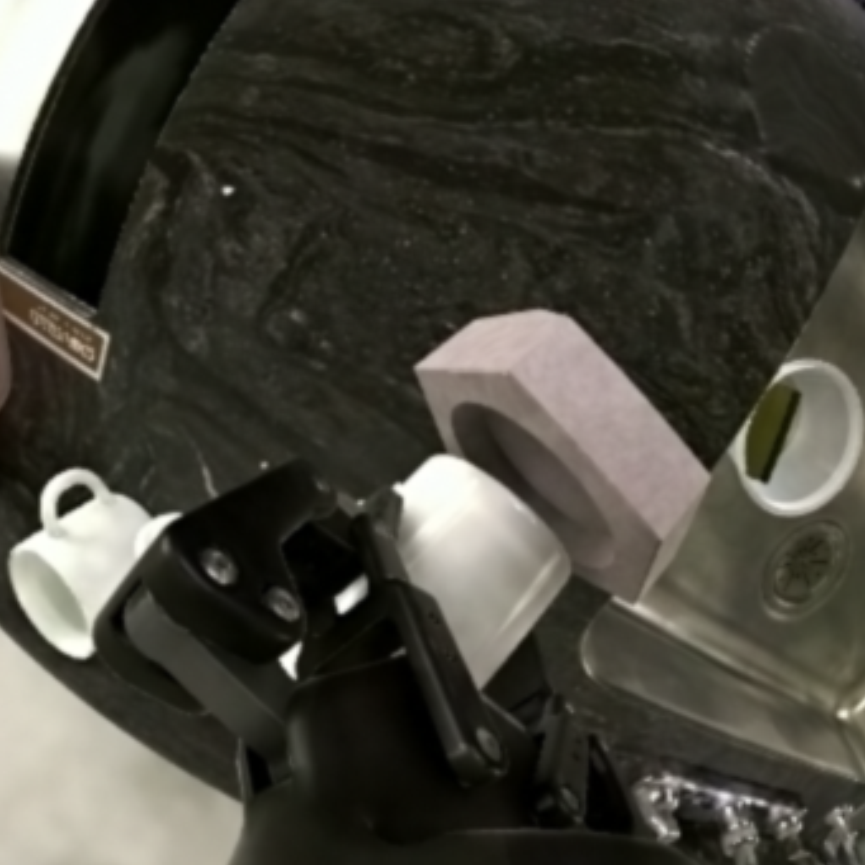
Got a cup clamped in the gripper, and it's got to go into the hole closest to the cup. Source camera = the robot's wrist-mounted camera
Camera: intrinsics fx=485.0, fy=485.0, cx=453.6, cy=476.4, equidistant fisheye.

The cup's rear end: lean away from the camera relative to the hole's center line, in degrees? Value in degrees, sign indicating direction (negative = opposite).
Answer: -1

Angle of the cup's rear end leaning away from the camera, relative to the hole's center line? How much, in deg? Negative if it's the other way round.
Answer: -1

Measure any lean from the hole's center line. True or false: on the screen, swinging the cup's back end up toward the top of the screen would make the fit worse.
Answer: False

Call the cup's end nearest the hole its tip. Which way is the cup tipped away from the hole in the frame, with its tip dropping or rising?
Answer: rising

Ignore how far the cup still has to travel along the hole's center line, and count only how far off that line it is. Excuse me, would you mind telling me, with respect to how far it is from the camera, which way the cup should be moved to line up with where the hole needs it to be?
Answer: Nearer the camera

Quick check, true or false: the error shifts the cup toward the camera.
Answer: False
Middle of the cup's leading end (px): [500, 516]
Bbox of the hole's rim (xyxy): [450, 402, 613, 568]
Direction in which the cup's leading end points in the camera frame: [0.66, -0.71, 0.26]
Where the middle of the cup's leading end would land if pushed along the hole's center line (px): [511, 506]
